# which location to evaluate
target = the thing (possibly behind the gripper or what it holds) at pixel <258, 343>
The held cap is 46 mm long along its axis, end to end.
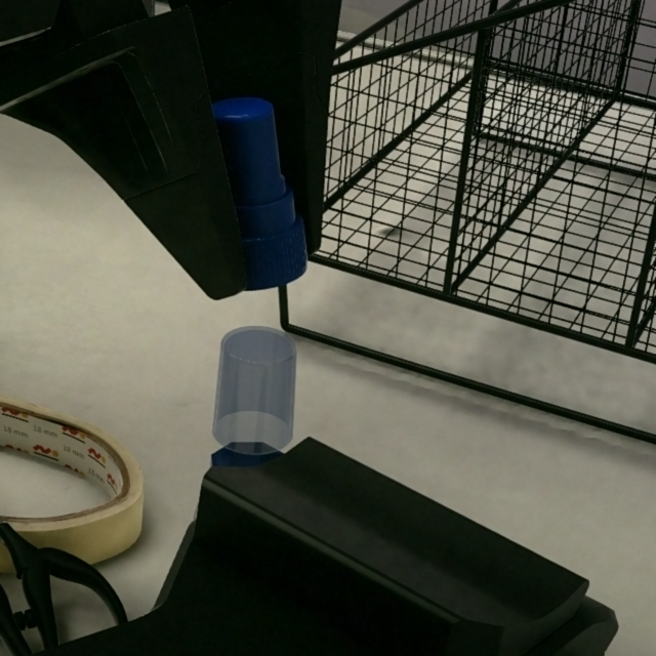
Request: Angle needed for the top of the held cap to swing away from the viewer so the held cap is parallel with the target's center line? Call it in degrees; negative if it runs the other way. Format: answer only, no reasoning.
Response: -5.9
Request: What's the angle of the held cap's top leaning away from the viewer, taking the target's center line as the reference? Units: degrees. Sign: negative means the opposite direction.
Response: 5.9
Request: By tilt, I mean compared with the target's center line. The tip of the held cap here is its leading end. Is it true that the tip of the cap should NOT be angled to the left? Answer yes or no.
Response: no
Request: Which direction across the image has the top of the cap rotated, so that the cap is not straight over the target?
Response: Left
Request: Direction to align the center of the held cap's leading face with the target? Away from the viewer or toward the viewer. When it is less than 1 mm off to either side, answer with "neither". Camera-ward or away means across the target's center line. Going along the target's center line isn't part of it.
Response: Toward
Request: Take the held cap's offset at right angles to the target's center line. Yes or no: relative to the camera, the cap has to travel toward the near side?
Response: Yes
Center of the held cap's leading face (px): (254, 271)
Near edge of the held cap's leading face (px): (252, 292)
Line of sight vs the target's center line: 59.5°
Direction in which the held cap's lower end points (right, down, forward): [0.07, 0.91, 0.41]
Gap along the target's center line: 19.7 mm
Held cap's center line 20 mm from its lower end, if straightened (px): (259, 203)
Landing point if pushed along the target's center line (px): (250, 335)
